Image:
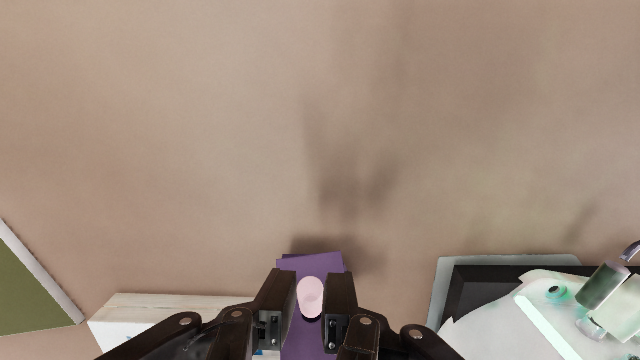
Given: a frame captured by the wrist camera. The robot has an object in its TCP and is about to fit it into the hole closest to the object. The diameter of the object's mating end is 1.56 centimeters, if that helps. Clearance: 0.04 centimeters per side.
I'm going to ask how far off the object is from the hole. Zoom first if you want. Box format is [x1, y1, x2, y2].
[290, 260, 390, 360]
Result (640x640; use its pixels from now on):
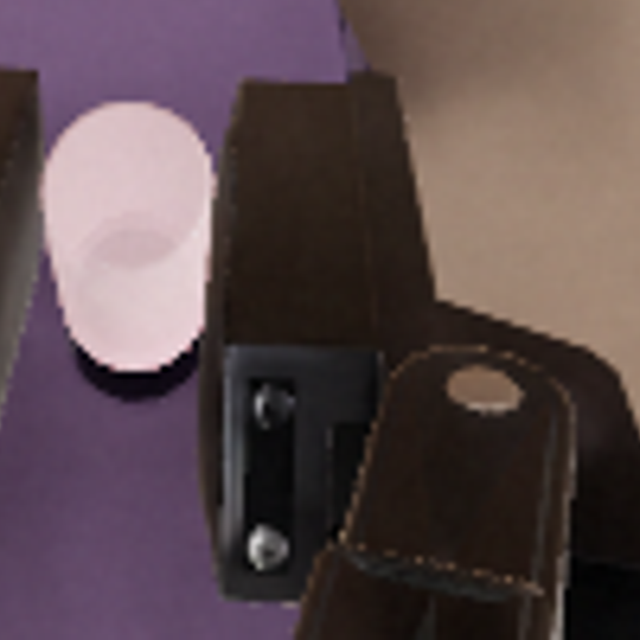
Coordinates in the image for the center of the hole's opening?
(137, 321)
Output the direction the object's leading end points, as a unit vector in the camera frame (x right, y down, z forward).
[0.00, 0.65, 0.76]
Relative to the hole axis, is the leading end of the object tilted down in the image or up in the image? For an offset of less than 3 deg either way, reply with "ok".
ok
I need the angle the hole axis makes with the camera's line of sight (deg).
15 deg
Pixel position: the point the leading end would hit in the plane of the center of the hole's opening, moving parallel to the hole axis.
(139, 345)
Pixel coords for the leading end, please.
(135, 289)
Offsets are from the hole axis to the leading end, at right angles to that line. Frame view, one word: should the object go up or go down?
up
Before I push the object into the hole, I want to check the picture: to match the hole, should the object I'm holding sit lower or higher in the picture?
higher
